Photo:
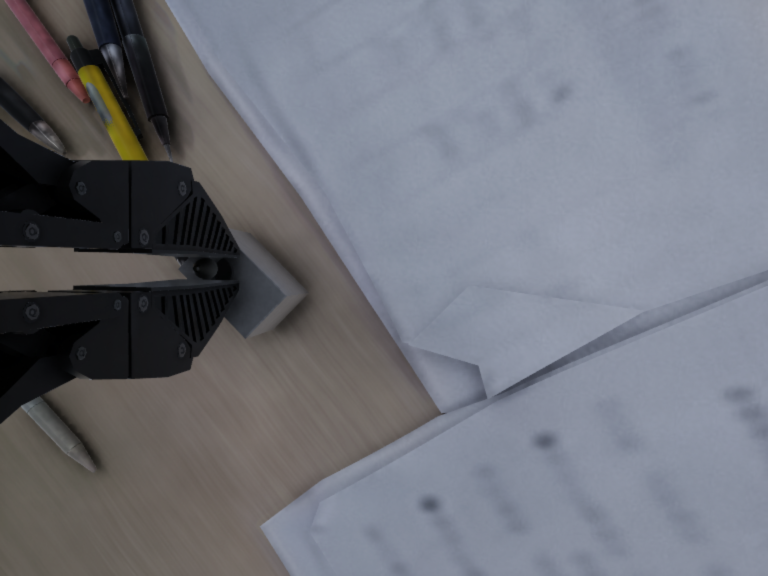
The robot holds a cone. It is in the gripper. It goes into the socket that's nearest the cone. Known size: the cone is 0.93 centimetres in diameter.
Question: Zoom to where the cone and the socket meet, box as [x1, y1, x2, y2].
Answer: [120, 200, 240, 320]
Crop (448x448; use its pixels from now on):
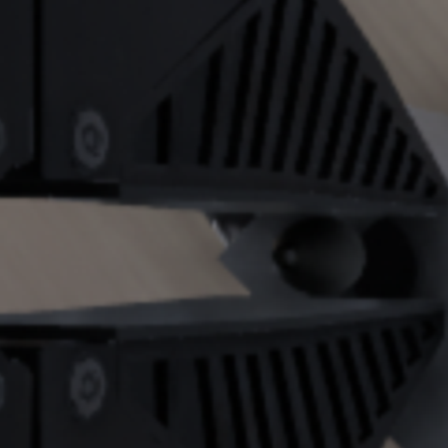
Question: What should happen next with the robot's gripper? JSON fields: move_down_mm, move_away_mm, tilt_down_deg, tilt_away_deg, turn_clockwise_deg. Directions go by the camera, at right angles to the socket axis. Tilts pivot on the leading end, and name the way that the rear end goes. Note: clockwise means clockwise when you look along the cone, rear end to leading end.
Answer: {"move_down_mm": 1.5, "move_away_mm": -3.6, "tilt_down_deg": -1, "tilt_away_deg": 16, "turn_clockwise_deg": 0}
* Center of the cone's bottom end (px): [323, 256]
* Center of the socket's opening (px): [359, 269]
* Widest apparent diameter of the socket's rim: 120 px
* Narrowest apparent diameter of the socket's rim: 114 px
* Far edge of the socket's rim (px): [302, 268]
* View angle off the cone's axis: 11 degrees
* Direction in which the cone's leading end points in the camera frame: [-0.17, -0.04, 0.98]
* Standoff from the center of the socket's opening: 0.0017 m
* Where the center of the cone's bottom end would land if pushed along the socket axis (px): [330, 256]
